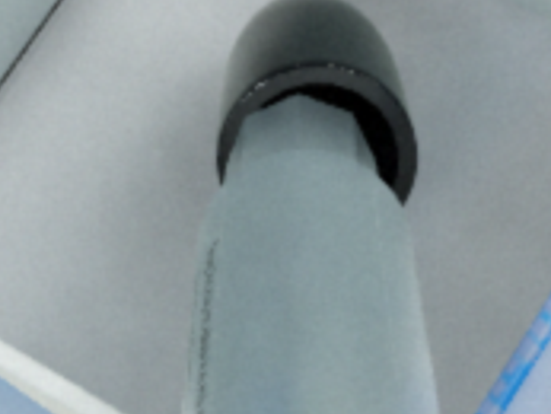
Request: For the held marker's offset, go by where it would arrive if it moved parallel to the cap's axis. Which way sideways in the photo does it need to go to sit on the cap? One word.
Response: right
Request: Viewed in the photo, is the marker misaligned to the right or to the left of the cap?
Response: Left
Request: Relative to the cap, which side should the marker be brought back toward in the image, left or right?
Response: Right
